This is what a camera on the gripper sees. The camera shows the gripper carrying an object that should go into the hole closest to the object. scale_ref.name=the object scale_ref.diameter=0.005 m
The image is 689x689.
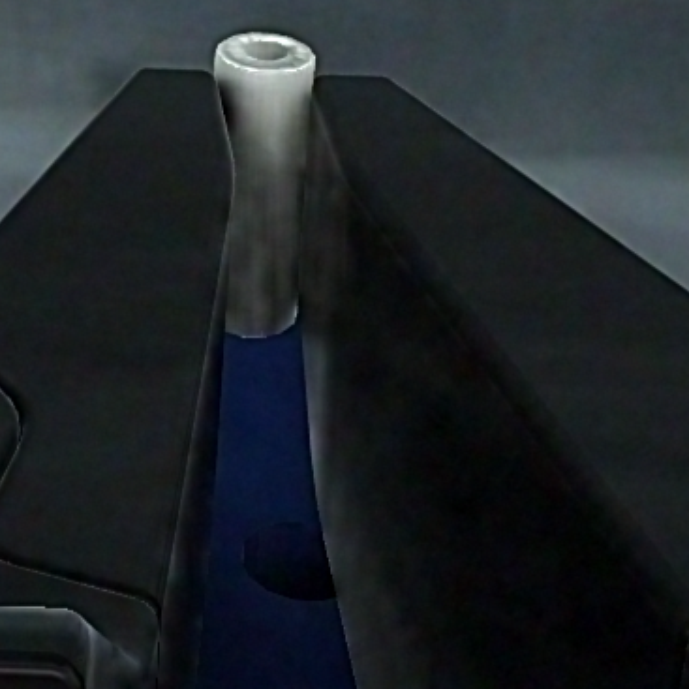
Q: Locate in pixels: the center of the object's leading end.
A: (248, 313)
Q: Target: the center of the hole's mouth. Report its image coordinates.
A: (302, 560)
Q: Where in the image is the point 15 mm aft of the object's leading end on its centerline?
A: (265, 51)
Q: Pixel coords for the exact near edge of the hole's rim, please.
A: (300, 600)
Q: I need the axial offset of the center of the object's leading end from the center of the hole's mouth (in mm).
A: 16.6 mm
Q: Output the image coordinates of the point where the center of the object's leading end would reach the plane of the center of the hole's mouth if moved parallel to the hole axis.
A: (233, 581)
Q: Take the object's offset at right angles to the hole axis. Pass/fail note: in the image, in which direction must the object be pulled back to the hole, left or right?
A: Right
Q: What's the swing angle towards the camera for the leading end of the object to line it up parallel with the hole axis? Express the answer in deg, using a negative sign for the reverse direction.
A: 1
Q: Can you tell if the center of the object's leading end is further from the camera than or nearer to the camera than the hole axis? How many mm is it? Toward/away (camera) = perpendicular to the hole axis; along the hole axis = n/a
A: Nearer, 2.5 mm
